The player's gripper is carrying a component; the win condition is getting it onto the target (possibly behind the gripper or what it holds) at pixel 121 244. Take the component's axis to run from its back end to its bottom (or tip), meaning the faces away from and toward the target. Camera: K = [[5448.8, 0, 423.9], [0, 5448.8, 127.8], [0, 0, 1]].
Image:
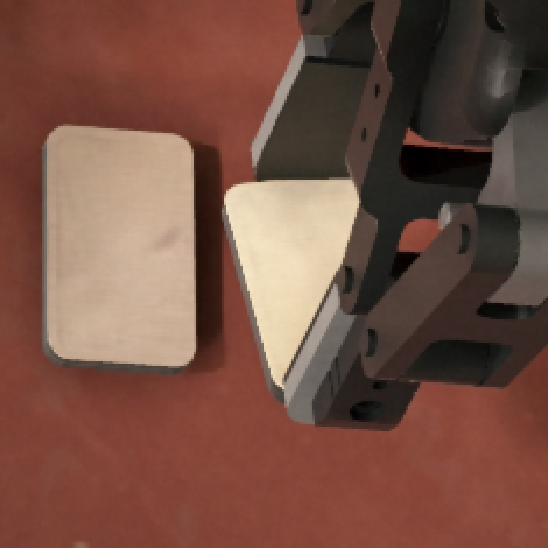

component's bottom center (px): (320, 295)
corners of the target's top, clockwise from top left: (46, 121), (194, 133), (198, 369), (46, 358)
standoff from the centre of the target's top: 34 mm
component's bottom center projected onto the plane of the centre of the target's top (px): (275, 358)
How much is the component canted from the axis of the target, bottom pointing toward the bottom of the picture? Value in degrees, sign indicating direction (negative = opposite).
15
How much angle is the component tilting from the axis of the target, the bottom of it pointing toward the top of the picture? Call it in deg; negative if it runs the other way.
-15
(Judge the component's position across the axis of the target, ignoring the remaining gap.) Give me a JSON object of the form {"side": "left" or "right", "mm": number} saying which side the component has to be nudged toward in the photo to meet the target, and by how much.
{"side": "left", "mm": 30}
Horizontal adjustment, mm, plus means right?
-30 mm
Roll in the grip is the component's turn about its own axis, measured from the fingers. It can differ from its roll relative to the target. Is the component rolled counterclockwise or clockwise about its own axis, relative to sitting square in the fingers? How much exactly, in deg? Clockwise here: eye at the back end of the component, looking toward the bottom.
6° counterclockwise
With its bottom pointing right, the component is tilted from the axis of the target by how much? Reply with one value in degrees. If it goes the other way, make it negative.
7
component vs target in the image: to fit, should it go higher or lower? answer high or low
high
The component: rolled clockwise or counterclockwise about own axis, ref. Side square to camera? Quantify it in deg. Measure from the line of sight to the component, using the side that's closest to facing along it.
23° counterclockwise
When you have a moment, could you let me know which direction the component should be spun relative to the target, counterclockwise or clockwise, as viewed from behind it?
Clockwise
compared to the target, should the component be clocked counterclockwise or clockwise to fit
clockwise
